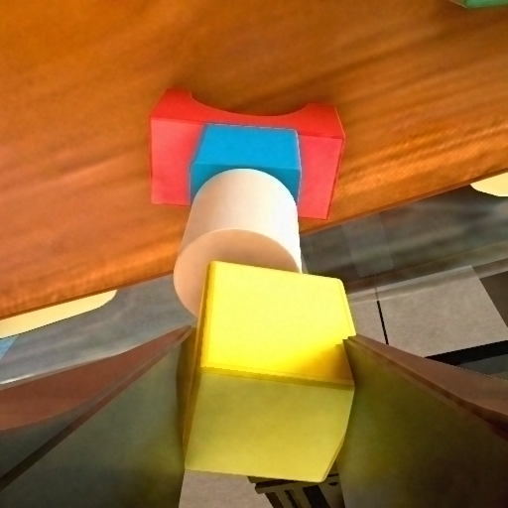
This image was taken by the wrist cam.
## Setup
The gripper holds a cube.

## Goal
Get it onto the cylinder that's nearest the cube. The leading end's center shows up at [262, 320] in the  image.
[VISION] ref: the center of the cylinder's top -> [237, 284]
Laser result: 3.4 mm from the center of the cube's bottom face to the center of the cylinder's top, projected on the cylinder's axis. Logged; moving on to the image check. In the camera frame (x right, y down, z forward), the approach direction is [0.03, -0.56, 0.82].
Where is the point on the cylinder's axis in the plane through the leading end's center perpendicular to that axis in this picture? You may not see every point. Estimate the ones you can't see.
[236, 293]

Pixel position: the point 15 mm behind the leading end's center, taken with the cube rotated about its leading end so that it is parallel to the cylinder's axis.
[261, 372]

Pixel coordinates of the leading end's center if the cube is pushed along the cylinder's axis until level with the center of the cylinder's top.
[263, 310]

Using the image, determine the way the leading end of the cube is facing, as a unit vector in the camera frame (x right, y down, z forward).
[0.00, -0.59, 0.80]

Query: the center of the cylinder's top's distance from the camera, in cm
10.6 cm

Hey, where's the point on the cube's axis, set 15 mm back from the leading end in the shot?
[264, 373]

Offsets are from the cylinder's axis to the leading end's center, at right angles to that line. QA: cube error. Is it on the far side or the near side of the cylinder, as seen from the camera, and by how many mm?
Far side, 7 mm

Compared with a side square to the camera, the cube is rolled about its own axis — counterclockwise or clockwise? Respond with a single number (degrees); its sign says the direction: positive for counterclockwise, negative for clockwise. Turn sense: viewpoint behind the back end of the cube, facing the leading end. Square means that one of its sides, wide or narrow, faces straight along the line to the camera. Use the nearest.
-12

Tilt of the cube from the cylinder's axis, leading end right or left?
left

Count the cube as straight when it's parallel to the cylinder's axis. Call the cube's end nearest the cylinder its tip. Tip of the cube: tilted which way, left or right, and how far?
2° to the left

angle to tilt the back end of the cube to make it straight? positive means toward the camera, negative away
+2°

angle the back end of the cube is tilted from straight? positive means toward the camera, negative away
-2°
